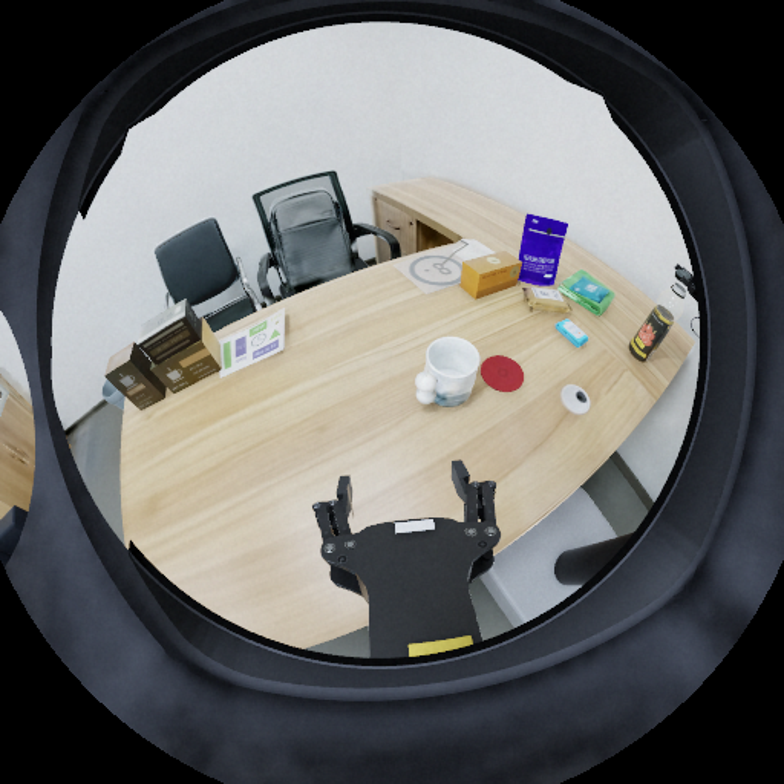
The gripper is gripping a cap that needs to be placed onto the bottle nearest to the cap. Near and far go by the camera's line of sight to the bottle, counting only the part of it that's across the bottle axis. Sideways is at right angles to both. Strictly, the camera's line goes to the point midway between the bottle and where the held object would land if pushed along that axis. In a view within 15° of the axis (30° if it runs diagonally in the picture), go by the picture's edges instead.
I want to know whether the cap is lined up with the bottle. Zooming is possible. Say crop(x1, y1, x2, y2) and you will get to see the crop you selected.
crop(600, 210, 760, 370)
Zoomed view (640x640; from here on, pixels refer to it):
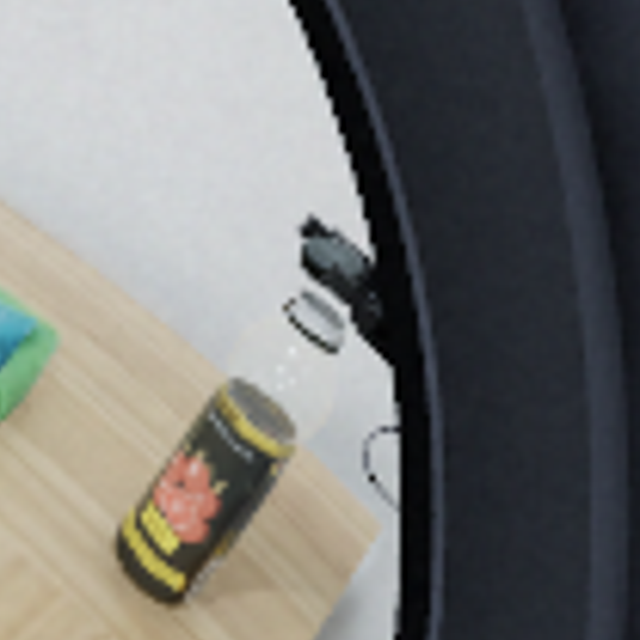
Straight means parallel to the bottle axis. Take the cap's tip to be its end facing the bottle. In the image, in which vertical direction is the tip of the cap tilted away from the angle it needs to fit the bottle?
Down
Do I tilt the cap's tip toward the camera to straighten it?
Yes.
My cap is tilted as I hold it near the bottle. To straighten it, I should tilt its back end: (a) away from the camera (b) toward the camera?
a
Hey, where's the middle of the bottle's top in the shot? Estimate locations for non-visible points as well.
[323, 309]
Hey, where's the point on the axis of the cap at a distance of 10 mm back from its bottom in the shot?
[333, 258]
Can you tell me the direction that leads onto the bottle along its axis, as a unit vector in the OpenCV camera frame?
[0.05, 0.56, 0.82]
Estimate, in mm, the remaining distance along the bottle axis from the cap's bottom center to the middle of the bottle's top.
Unclear from this far: probably 0 to 68 mm. A closer look would settle it.
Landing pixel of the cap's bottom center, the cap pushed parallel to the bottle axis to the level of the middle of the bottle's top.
[315, 298]
